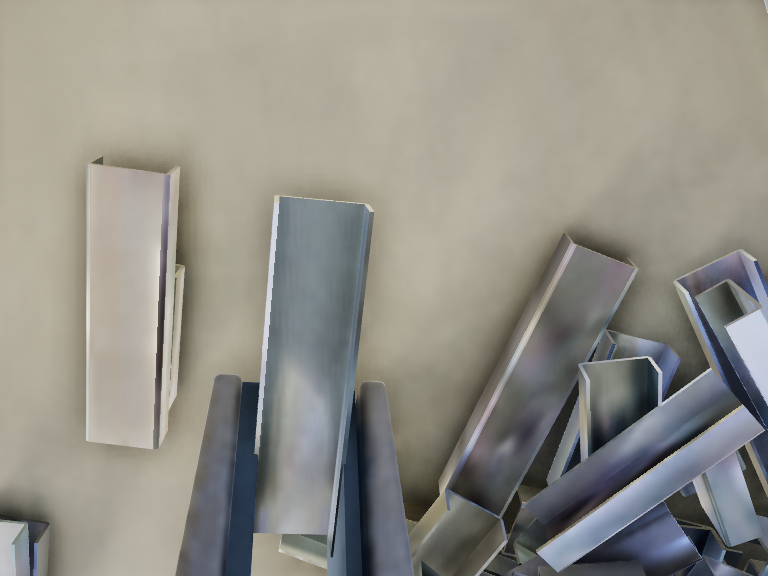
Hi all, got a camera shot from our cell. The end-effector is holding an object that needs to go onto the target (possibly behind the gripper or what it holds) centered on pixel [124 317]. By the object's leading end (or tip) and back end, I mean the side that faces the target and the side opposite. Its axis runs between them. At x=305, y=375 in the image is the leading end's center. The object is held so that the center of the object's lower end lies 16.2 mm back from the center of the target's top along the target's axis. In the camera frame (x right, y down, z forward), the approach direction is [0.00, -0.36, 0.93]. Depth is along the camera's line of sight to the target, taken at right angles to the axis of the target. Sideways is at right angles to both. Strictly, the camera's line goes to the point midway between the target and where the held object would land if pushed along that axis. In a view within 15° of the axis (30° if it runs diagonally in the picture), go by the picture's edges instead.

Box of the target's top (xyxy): [82, 161, 170, 450]
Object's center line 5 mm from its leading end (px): x=306, y=389
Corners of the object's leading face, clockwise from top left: x=274, y=194, x=368, y=203, x=331, y=532, x=247, y=530
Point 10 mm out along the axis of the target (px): x=102, y=343
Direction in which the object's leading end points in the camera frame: [-0.14, -0.27, 0.95]
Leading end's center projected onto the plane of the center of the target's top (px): x=314, y=328

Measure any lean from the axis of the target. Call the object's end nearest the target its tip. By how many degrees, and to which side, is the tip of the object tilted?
4° to the left

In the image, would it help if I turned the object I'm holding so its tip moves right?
Yes

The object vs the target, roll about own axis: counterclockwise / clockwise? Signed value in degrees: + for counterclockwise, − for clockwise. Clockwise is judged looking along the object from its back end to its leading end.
1

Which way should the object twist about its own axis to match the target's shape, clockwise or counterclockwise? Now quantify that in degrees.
Clockwise, 1°

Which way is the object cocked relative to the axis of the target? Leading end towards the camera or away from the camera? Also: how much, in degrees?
Away, 8°

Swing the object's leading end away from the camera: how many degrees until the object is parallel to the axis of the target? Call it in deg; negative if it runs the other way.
-8
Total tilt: 10°
